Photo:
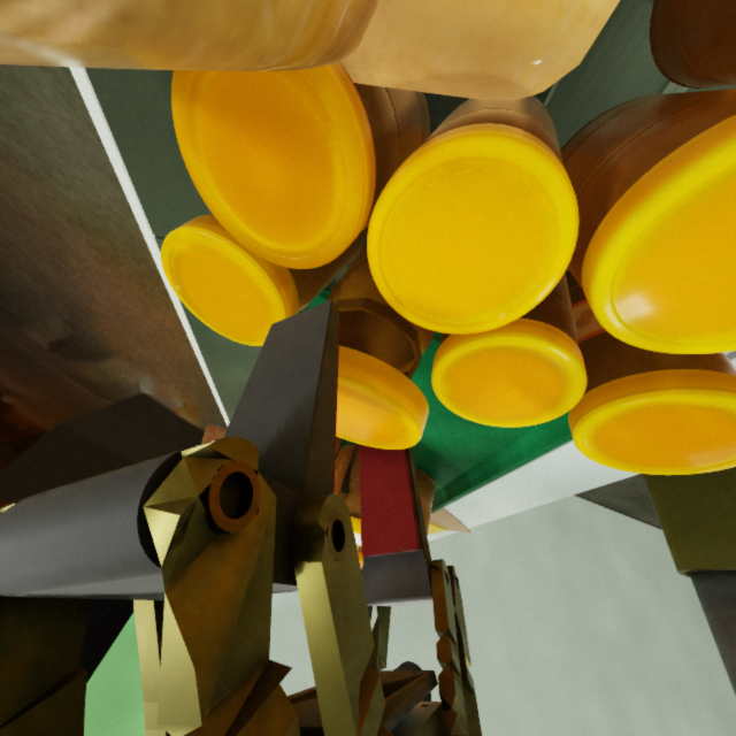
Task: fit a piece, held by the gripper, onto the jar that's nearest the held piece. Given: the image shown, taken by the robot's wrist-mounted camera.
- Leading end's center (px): (353, 393)
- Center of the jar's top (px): (363, 353)
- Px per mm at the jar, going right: 2.1
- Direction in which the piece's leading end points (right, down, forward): [0.32, -0.79, 0.51]
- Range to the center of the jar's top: 12.9 cm
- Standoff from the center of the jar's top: 2.66 cm
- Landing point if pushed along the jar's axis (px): (372, 348)
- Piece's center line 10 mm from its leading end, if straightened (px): (344, 414)
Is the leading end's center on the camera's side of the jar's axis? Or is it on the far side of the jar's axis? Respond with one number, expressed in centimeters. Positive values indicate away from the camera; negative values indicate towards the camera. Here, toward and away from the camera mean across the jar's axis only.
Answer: -0.61
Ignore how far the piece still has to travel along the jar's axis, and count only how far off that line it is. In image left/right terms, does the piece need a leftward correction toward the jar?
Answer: Yes
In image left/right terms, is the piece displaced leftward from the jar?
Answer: No
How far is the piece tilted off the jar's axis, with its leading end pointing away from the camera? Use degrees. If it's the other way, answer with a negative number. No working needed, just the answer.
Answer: -9
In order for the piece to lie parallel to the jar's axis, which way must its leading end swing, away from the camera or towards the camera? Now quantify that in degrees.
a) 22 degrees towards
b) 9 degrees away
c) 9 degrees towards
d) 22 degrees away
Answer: b
